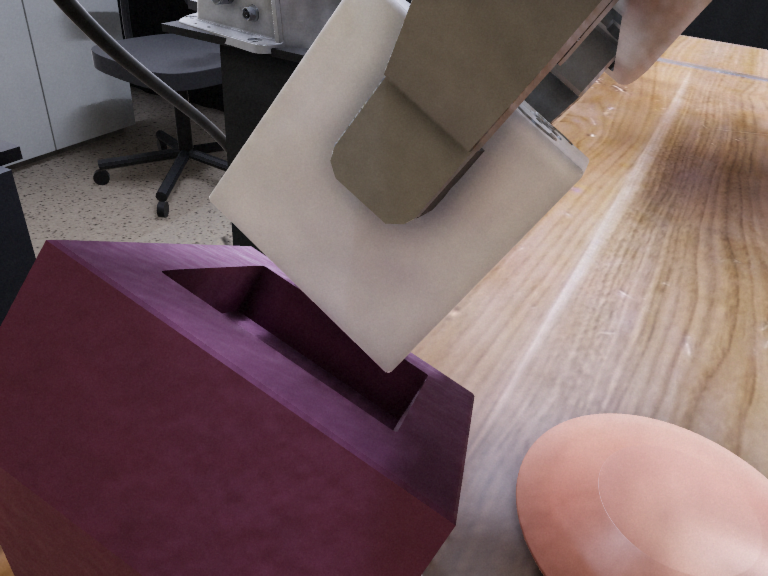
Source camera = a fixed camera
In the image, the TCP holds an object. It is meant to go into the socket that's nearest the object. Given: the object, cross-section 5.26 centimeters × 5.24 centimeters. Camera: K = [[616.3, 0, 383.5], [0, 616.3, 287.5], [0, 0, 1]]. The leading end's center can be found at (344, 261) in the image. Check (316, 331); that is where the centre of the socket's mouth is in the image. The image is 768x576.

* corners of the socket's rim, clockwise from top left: (158, 270), (263, 265), (428, 375), (396, 433)
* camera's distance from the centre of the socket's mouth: 14.6 cm
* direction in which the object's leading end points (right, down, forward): [-0.61, 0.69, 0.39]
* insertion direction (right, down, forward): [-0.53, 0.84, 0.14]
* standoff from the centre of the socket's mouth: 16.5 mm
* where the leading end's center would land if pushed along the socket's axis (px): (309, 317)
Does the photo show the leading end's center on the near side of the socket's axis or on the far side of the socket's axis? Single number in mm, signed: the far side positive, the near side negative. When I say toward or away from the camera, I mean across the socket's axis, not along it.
7.8
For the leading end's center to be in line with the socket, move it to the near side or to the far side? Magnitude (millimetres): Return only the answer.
near side, 7.8 mm
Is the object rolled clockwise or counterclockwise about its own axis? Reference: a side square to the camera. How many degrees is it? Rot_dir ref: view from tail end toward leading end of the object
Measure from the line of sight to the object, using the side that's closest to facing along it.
clockwise, 10 deg
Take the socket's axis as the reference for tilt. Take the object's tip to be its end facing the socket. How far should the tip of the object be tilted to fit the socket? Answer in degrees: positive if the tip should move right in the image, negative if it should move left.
+8°
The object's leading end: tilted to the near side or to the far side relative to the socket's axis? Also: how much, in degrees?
far side, 16 deg
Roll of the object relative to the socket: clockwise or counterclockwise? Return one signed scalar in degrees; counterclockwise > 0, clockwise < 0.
-1
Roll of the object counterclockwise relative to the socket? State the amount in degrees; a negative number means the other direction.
-1
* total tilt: 18 deg
